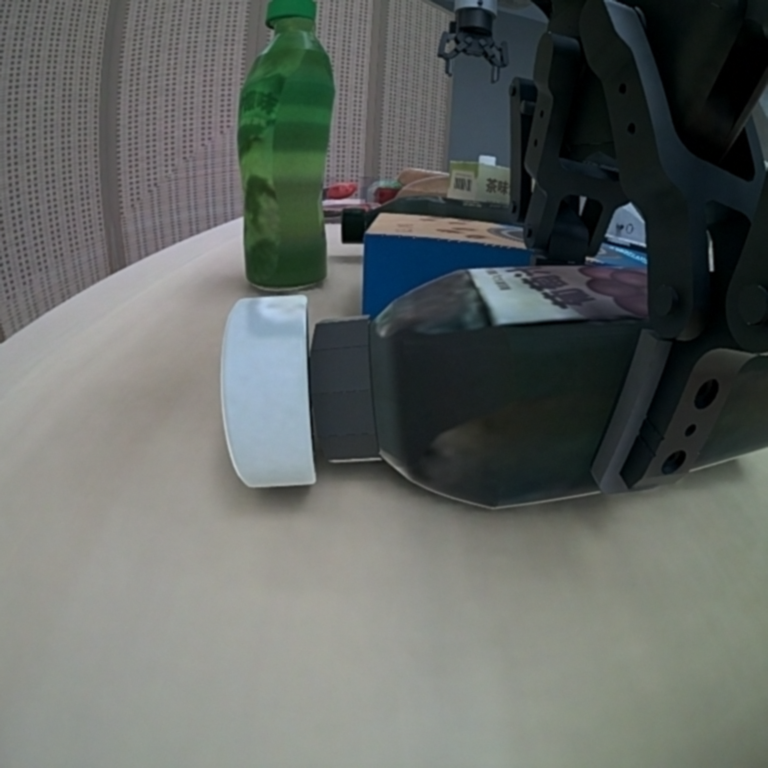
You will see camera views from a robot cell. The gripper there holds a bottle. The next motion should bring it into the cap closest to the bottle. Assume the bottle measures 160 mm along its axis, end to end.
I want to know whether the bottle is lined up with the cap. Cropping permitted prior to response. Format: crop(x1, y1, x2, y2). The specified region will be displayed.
crop(220, 150, 660, 590)
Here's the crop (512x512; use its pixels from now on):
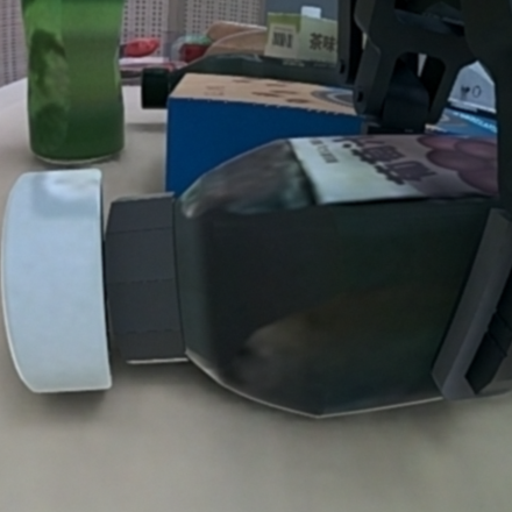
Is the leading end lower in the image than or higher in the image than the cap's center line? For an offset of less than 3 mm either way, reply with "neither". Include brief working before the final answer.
Leading end at [125, 280], cap at [103, 278]
Gap along the axis ≈ 4.5 mm
Pushed straight in, it lands at [105, 281]
Its miss has a component of 3.2 px toward the bottom of the picture
Scale that way ≈ 4.78 px/mm
Offset = 3.2 / 4.78 = 0.7 mm
So: neither
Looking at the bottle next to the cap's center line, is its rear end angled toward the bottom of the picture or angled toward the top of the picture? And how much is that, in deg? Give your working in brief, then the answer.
Leading end at [125, 280]
50 mm back along its center line: [348, 261]
If it were straight, that would be at [331, 270]
The difference has a component of 7.1 px toward the top of the picture
At about 4.25 px/mm, that's 7.1 / 4.25 = 1.7 mm
Its rear end leans asin(1.7 / 50) = 2° that way, so its leading end points toward the bottom of the picture
So: Up, 2 degrees
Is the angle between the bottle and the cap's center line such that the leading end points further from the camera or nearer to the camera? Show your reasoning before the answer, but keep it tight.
Leading end at [125, 280]
50 mm back along its center line: [348, 261]
If it were straight, that would be at [331, 270]
The difference has a component of 22.7 px nearer to the camera
At about 2.03 px/mm, that's 22.7 / 2.03 = 11.2 mm
Its rear end leans asin(11.2 / 50) = 13° that way, so its leading end points further from the camera
So: Further
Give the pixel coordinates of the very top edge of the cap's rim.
[100, 181]
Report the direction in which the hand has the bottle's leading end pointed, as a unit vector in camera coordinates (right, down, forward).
[-0.99, 0.08, 0.05]
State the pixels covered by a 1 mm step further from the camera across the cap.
0.1
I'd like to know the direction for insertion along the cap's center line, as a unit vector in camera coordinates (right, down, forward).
[-0.98, 0.05, -0.17]
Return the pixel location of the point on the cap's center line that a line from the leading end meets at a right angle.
[126, 277]
